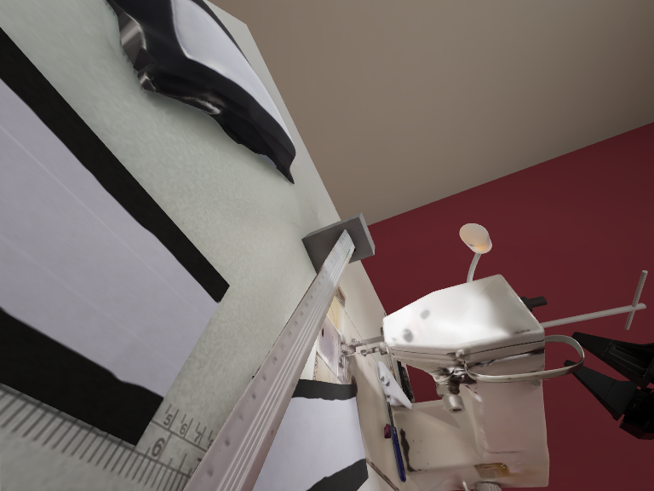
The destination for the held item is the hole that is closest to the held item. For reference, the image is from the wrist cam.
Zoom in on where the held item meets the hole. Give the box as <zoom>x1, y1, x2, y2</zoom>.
<zoom>300, 190, 400, 290</zoom>
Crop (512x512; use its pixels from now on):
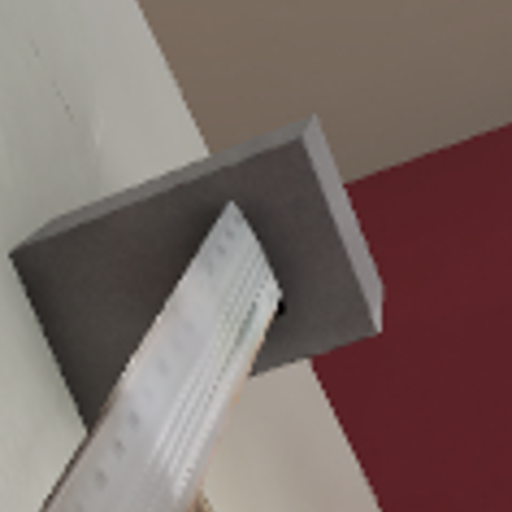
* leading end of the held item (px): (256, 249)
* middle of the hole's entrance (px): (258, 260)
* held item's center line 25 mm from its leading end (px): (236, 289)
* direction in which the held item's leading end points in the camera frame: [0.28, -0.41, 0.87]
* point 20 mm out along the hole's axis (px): (248, 280)
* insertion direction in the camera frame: [0.21, -0.26, 0.94]

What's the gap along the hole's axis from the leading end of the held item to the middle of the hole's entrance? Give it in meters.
Hard to tell at this size: about 0.0000 to 0.0120 m. A closer look would settle it.
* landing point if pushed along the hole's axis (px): (258, 245)

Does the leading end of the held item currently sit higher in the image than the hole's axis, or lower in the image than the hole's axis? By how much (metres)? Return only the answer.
0.0038 m higher

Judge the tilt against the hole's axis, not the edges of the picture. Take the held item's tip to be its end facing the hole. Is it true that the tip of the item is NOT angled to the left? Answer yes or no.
yes

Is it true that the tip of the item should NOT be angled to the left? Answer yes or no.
no

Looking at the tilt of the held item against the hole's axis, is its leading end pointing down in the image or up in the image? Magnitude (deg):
9° up
